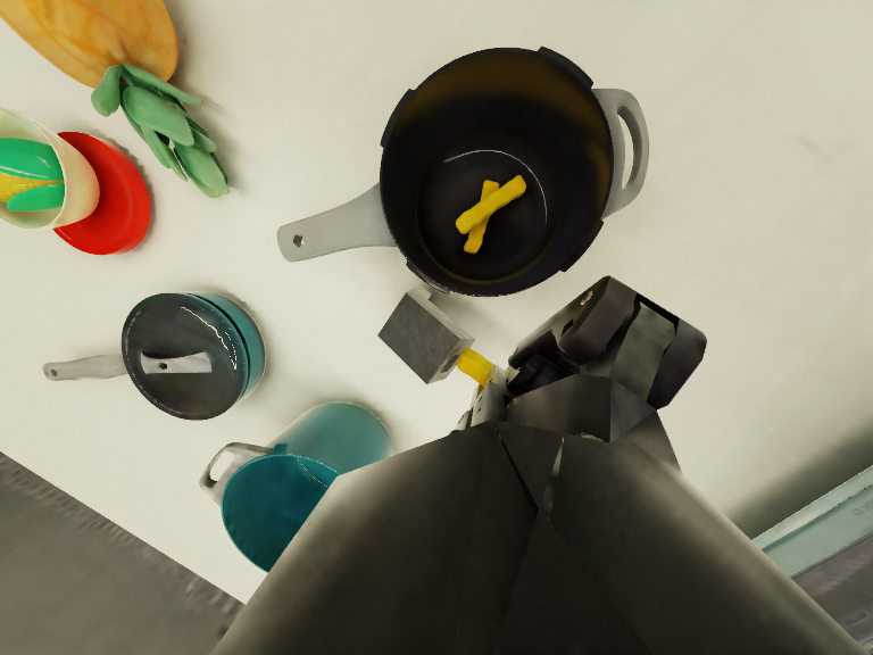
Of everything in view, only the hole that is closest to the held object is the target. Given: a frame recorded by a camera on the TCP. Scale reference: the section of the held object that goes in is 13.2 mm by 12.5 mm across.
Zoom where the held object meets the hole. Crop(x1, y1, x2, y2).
crop(400, 300, 520, 420)
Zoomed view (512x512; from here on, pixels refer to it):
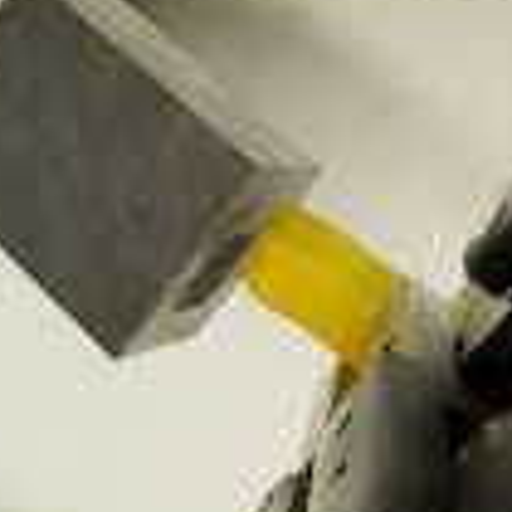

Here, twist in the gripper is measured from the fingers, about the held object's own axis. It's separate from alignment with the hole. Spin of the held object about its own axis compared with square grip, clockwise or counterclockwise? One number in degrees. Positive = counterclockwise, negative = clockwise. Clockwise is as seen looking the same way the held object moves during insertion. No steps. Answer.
24

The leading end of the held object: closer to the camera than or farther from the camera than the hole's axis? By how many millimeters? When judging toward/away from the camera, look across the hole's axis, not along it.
Unclear from this view: somewhere between 15.0 mm closer and 2.0 mm closer. A closer look or another angle would help.

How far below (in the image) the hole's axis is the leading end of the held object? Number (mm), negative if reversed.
-8.7

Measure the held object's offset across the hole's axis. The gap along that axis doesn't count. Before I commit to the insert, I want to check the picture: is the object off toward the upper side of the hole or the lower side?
It's off toward the upper side in the picture.

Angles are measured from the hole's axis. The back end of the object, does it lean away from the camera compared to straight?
Yes

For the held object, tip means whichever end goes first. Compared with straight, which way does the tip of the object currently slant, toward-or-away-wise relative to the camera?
Toward the camera

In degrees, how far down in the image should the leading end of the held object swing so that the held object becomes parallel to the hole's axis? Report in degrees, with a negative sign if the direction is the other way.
-3

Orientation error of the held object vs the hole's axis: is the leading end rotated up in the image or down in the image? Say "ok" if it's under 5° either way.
ok

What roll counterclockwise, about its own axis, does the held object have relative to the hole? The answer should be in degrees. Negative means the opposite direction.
24

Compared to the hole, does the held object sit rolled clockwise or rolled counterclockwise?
Counterclockwise

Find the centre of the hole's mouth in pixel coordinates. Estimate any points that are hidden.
(214,271)

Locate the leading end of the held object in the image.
(259,232)

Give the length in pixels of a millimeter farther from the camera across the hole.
1.7

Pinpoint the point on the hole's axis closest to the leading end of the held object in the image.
(227,282)

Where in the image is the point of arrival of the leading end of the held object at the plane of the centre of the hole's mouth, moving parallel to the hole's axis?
(247,221)

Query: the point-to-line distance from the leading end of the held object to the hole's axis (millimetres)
10.2 mm
